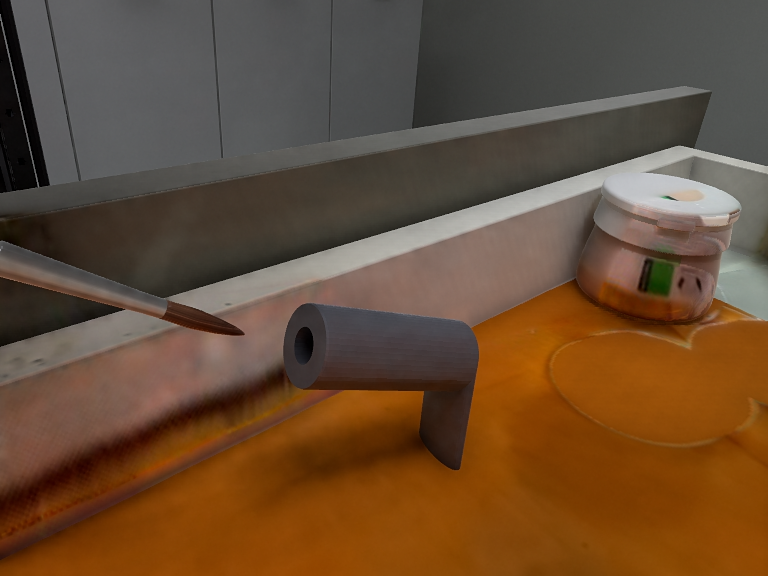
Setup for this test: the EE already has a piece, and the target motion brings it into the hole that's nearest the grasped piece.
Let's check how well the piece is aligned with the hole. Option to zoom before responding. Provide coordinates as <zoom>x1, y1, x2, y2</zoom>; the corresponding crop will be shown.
<zoom>80, 130, 430, 480</zoom>
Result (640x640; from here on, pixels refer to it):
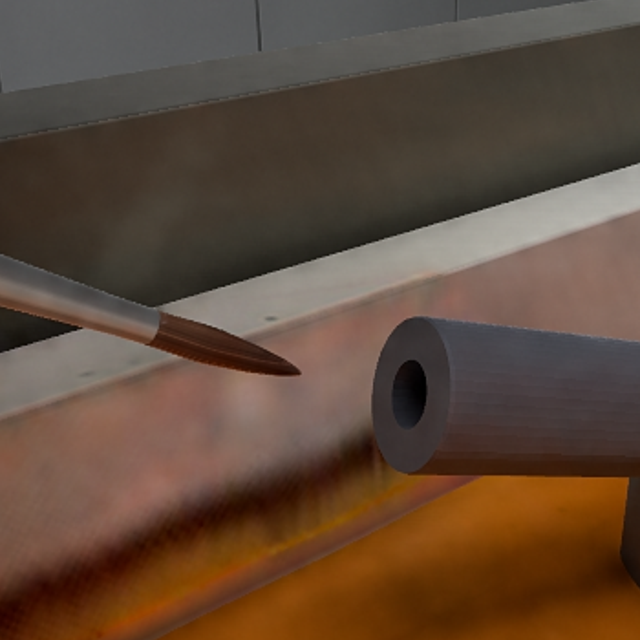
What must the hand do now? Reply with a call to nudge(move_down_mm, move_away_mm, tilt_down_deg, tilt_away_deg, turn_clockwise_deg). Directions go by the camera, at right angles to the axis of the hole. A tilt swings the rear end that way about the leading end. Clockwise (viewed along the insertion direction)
nudge(1.7, 4.2, 11, 7, 0)
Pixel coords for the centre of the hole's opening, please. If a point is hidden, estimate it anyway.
(408,394)
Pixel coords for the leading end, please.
(299,373)
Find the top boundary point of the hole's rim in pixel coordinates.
(411,359)
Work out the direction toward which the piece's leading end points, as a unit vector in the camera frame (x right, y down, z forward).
[0.68, 0.31, 0.66]
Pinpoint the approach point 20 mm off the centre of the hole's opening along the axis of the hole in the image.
(260,384)
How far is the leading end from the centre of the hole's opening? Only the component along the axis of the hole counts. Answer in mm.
17 mm
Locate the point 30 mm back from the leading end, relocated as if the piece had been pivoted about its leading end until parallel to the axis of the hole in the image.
(17,352)
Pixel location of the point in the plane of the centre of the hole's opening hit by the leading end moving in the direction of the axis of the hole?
(426,382)
